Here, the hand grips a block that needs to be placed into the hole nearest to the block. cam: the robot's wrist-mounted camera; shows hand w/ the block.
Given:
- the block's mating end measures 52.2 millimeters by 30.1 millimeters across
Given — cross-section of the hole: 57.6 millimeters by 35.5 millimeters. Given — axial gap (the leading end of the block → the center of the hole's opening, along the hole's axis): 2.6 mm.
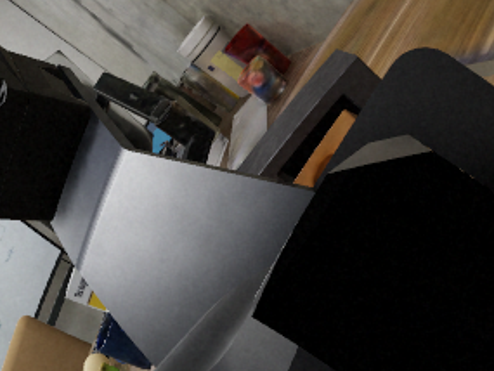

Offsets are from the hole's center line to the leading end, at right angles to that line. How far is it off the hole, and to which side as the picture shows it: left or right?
2.0 mm to the right
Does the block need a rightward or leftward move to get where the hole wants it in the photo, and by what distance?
Leftward, 2.0 mm
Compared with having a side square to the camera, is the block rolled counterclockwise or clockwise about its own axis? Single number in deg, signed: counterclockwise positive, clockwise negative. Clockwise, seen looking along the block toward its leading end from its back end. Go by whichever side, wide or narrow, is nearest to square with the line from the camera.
21
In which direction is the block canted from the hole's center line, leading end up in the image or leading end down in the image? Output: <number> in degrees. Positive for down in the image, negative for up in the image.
-5
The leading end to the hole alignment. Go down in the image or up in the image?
Up
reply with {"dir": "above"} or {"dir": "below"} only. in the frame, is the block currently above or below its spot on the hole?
{"dir": "below"}
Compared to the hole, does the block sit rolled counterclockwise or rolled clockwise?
Counterclockwise
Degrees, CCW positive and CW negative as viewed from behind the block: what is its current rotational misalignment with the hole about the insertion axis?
8°
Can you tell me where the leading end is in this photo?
[339, 157]
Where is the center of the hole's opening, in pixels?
[333, 151]
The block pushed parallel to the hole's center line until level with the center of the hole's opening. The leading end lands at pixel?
[337, 156]
